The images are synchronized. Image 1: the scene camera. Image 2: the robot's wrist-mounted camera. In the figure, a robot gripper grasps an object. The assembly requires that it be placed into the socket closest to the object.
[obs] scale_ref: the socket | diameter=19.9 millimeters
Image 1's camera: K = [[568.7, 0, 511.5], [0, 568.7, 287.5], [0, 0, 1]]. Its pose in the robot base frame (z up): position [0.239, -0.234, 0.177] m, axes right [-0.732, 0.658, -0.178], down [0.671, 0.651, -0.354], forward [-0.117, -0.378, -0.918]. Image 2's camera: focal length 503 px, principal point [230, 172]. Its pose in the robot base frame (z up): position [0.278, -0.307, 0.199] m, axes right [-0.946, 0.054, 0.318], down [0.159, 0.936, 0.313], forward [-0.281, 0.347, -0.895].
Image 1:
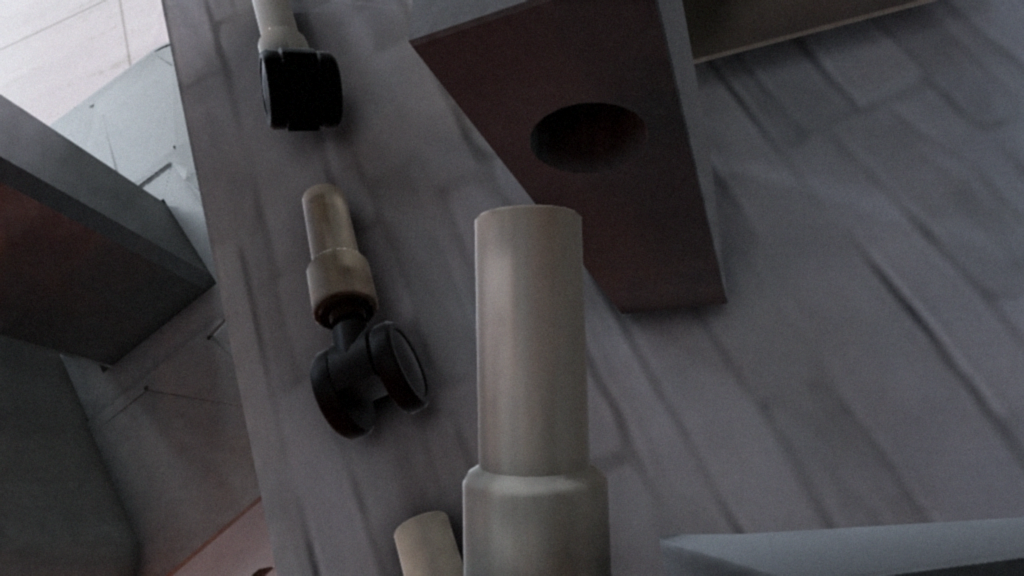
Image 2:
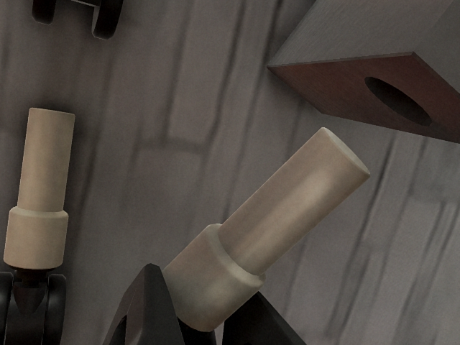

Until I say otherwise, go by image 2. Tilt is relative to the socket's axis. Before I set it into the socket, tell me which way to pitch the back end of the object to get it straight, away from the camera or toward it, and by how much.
Toward the camera by 12.3°
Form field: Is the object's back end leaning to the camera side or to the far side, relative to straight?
The back end leans 12.3° to the far side.
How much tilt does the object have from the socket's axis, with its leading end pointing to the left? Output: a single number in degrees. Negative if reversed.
-8.8
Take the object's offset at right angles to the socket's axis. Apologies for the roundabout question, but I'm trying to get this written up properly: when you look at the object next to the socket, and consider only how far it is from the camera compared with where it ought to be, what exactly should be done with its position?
Move it farther from the camera
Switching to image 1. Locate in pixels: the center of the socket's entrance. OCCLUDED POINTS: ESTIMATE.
[588, 141]
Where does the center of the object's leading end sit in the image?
[527, 217]
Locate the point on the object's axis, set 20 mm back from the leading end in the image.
[531, 352]
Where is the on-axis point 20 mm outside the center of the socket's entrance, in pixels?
[591, 247]
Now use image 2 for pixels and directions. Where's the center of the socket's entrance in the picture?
[397, 101]
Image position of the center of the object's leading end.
[347, 150]
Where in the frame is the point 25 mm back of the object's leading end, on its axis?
[271, 222]
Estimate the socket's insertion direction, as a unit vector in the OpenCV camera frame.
[0.61, -0.79, -0.06]
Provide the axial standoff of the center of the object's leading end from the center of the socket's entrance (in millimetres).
18.4
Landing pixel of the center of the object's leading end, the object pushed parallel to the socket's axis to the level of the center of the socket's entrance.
[398, 85]
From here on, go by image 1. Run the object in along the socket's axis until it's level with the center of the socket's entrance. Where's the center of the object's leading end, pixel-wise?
[529, 114]
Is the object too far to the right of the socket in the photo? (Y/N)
N
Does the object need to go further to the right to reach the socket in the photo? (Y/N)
Y
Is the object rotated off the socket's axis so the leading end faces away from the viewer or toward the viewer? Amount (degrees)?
15.0 degrees toward
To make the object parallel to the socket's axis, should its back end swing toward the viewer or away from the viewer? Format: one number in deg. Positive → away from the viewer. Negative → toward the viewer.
-15.0
